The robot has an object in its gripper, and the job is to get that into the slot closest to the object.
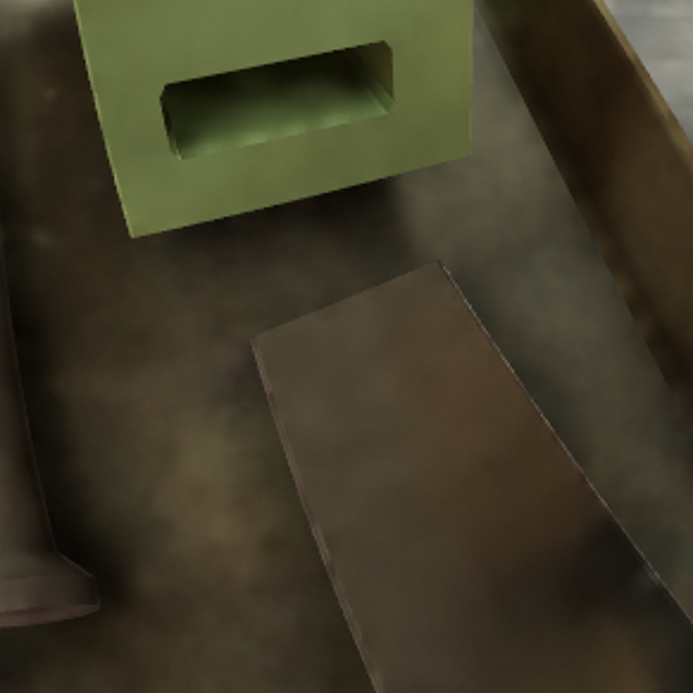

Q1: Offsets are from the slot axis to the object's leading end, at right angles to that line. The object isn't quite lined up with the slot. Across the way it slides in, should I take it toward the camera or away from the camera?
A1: toward

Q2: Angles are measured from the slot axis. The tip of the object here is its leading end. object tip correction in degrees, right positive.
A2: -2

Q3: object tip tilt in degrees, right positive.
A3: 2

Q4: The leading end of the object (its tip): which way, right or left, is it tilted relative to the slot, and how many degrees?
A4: Right, 2°

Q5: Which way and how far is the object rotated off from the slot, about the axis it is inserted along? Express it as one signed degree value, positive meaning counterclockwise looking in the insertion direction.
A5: +9°

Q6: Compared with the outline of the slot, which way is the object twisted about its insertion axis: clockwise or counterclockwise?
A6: It's twisted counterclockwise.

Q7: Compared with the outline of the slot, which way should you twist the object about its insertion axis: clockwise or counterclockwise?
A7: Twist it clockwise.
